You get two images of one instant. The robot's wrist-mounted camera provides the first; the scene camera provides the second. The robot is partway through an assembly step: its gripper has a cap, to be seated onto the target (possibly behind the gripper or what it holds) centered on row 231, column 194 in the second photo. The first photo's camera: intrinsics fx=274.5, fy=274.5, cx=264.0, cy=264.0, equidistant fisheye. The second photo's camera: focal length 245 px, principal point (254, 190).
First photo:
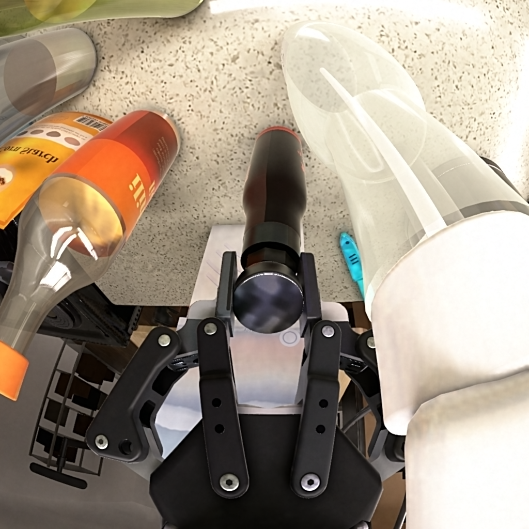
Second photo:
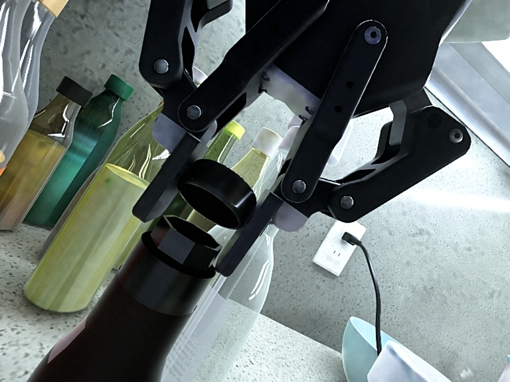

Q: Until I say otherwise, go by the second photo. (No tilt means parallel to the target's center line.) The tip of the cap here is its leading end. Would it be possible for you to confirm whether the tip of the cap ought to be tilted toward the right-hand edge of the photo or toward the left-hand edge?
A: It ought to be tilted toward the right-hand edge.
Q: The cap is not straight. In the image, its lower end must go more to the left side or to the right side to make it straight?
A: right
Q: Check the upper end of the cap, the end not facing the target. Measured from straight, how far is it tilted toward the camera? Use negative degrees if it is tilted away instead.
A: -26°
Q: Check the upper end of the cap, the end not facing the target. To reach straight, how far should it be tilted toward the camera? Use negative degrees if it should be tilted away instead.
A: 26°
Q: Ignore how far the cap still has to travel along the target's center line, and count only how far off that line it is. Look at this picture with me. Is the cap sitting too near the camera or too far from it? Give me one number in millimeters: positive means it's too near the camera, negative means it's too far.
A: -2.9 mm
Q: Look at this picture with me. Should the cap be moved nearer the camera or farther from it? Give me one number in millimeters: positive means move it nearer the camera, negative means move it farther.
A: +2.9 mm
